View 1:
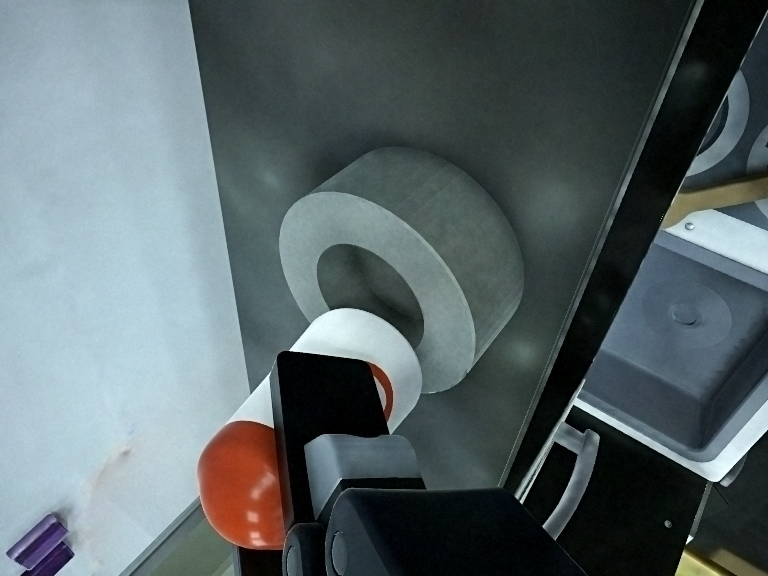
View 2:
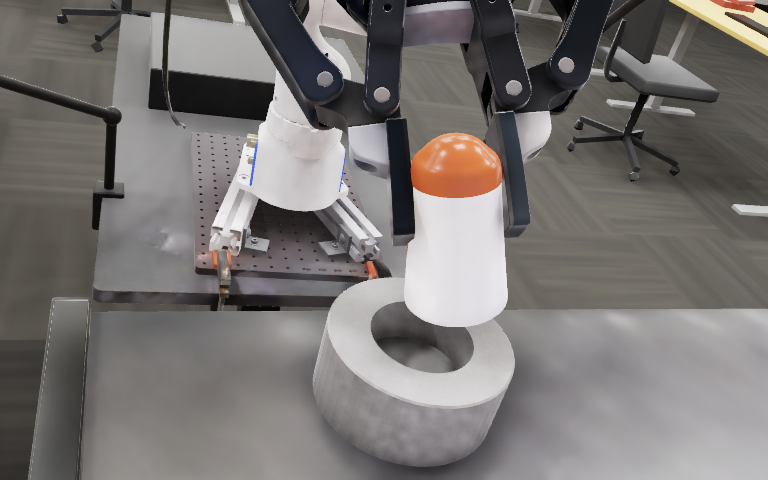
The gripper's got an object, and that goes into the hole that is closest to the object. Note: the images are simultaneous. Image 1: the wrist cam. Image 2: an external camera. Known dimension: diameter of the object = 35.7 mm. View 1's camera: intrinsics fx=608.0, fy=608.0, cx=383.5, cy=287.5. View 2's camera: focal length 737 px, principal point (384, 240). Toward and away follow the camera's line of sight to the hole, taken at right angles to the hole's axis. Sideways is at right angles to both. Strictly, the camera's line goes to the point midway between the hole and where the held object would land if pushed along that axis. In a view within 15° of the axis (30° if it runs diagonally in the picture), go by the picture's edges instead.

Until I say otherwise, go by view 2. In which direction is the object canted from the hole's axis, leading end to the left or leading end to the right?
Right
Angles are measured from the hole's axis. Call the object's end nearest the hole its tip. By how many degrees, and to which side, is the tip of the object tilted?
16° to the right
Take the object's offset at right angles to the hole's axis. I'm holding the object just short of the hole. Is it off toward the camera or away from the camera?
It's off away from the camera.
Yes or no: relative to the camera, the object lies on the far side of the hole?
Yes
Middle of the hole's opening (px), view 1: (368, 301)
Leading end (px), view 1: (363, 363)
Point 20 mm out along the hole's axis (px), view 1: (321, 345)
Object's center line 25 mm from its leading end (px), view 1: (317, 418)
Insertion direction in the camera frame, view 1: [0.58, -0.55, 0.60]
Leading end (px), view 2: (455, 300)
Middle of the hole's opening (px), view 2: (422, 335)
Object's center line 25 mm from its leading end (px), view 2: (455, 236)
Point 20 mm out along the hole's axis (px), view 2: (438, 289)
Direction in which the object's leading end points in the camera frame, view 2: [0.04, 0.88, 0.47]
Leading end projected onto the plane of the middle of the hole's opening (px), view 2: (447, 322)
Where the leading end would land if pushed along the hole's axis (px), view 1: (385, 341)
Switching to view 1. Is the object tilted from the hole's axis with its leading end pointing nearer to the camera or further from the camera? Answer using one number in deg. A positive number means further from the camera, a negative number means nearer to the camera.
16
